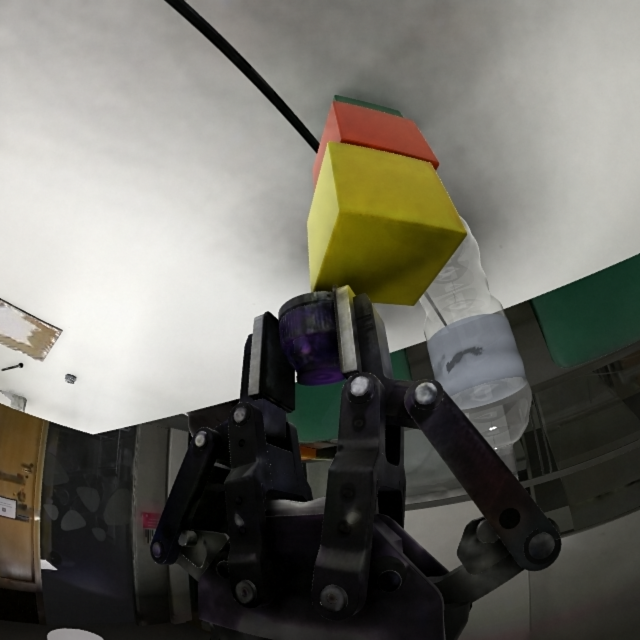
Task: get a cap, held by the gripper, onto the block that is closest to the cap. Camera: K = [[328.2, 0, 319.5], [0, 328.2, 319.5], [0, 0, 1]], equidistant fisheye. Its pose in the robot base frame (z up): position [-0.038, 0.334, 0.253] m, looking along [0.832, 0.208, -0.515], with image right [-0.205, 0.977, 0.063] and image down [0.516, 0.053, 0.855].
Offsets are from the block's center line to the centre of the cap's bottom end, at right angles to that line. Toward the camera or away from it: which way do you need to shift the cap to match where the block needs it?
Toward

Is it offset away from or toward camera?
Away

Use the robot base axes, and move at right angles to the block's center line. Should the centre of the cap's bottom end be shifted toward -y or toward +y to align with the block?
+y

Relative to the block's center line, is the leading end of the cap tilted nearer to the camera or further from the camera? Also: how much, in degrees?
4 degrees nearer

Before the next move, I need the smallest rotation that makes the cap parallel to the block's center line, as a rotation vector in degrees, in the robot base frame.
[4, -3, 0]

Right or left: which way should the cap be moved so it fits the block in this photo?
right

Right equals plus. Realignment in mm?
30.3 mm

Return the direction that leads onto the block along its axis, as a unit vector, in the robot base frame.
[0.00, 0.00, -1.00]

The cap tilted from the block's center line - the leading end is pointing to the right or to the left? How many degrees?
2 degrees left

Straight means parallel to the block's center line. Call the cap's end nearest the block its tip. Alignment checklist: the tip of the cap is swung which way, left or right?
left

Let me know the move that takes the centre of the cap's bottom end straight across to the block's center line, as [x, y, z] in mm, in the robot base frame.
[-25.2, 22.8, 0.0]

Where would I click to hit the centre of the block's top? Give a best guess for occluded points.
(385,268)

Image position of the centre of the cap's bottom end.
(315,311)

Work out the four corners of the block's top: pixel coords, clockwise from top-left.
(339,210), (469,233), (414,307), (310,299)

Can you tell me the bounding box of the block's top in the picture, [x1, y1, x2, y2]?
[310, 210, 469, 307]

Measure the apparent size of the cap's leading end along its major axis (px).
76

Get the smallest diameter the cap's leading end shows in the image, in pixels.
36

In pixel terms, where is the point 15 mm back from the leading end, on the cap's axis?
(319,344)

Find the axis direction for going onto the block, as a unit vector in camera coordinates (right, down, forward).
[-0.06, -0.86, 0.51]

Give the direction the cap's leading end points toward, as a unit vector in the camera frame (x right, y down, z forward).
[-0.11, -0.88, 0.46]

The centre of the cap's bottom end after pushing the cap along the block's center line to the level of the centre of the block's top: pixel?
(315,300)

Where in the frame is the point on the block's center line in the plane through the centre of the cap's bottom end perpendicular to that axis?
(388,279)
